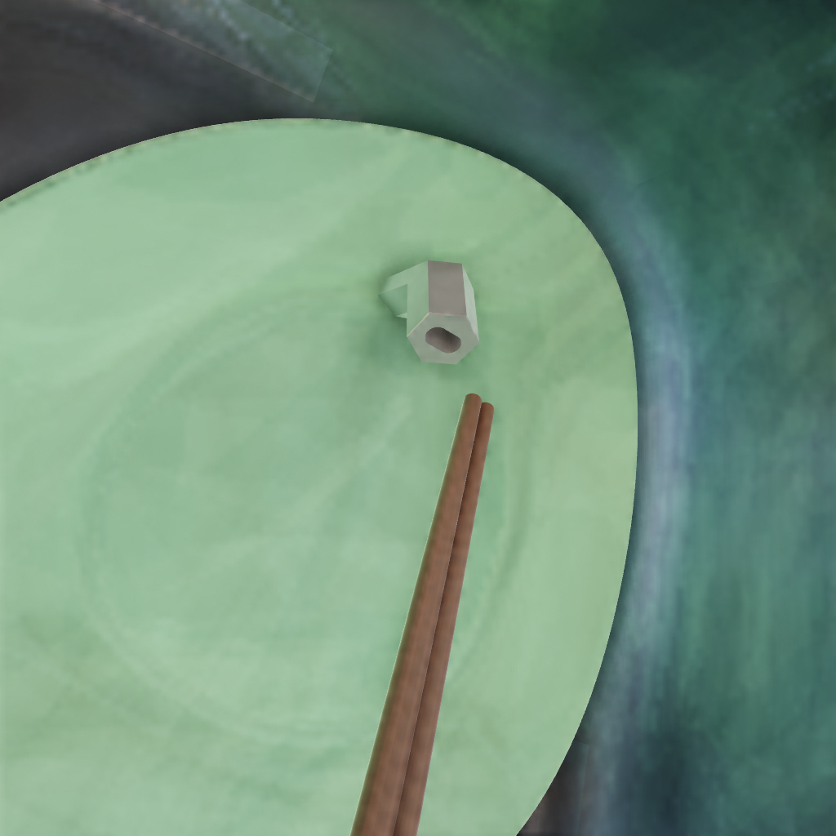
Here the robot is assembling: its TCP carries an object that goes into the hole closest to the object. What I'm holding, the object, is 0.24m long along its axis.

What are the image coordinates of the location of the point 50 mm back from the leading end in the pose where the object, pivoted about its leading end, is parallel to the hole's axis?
[501, 623]
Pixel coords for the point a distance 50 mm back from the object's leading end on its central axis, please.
[431, 621]
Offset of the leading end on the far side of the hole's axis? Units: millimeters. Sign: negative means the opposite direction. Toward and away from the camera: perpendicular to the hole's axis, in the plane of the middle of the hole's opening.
-2.3
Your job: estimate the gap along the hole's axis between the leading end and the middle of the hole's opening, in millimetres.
24.5 mm
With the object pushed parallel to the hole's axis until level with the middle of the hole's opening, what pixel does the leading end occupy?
[472, 331]
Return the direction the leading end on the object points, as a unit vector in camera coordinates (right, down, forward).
[0.23, -0.76, 0.60]
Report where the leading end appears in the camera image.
[479, 402]
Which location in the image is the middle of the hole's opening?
[443, 340]
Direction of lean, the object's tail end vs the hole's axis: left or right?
Left
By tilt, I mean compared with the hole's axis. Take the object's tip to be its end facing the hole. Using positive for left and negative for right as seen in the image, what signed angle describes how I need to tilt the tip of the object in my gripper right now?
14°
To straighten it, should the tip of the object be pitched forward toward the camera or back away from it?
The tip should be pitched back away from the camera.
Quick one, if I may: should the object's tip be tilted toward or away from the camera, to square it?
Away
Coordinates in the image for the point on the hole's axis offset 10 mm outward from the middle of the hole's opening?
[444, 367]
